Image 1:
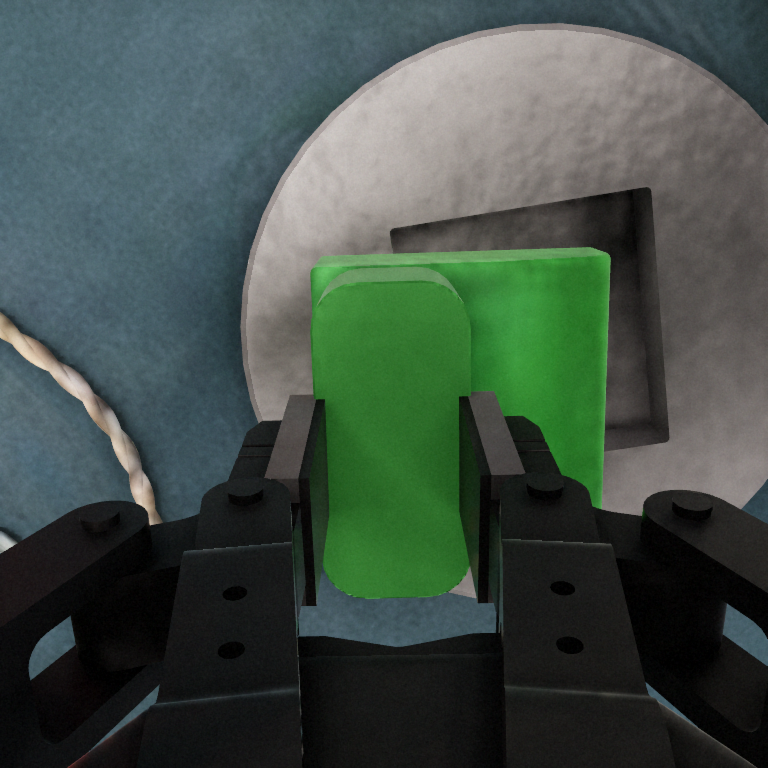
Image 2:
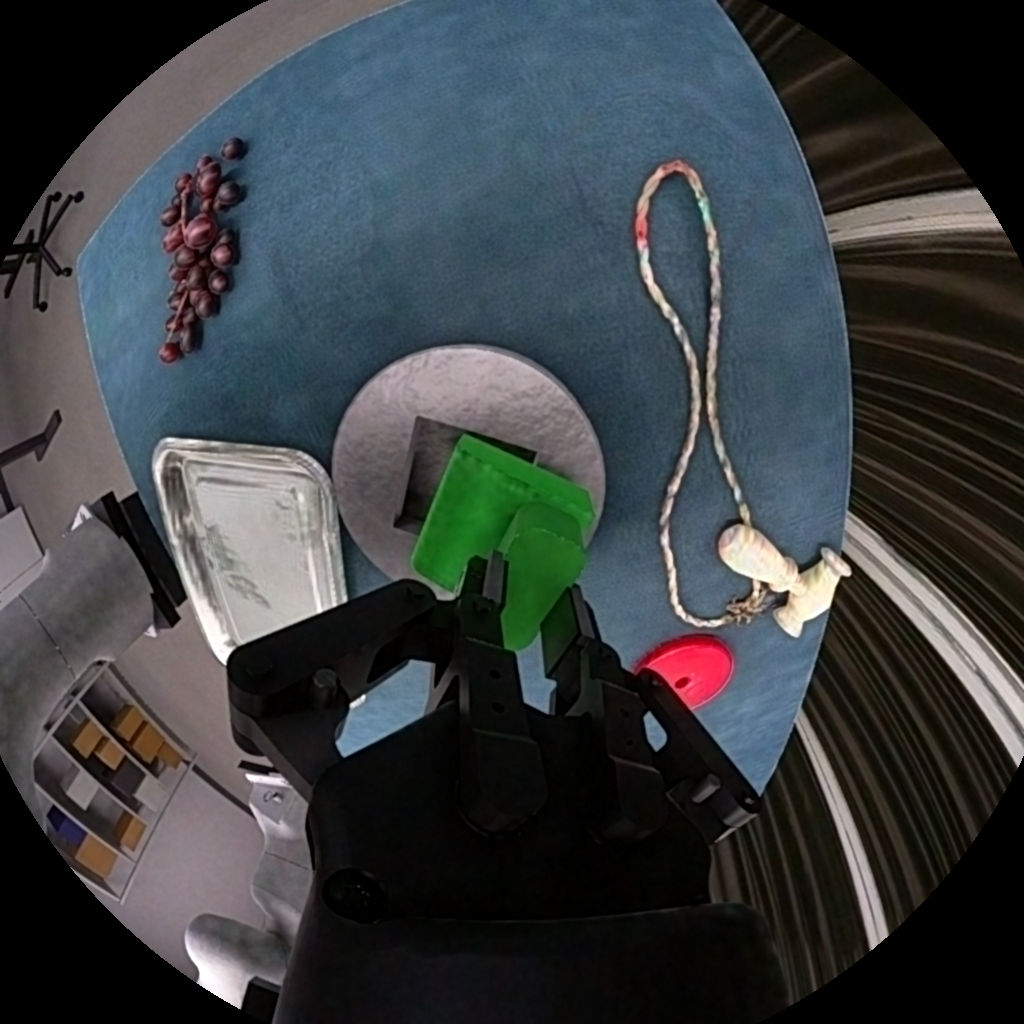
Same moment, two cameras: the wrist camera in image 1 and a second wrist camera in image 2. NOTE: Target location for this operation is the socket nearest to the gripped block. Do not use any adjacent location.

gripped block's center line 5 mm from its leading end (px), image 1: (459, 393)
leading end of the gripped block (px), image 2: (499, 519)
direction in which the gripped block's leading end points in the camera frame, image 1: [0.00, -0.24, 0.97]
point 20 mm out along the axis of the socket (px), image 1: (548, 356)
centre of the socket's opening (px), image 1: (534, 339)
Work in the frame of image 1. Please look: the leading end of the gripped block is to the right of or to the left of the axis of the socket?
left
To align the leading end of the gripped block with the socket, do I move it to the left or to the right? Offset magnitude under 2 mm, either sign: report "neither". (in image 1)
right
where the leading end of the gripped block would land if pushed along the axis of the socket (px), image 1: (449, 364)
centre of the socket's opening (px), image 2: (460, 492)
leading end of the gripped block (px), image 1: (457, 388)
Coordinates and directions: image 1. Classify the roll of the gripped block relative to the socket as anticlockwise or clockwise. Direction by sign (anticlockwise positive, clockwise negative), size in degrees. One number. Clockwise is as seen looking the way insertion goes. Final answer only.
-7
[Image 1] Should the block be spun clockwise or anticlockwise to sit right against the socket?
anticlockwise
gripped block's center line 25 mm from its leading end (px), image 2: (493, 546)
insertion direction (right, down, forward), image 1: [0.00, -0.26, 0.97]
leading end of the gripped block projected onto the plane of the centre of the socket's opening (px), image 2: (503, 499)
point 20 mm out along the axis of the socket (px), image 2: (453, 507)
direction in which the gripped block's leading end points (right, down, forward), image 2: [0.07, -0.44, 0.89]
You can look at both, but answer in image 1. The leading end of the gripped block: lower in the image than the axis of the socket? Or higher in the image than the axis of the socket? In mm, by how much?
lower, 6.9 mm
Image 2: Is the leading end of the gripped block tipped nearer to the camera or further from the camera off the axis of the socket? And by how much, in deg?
nearer, 1°
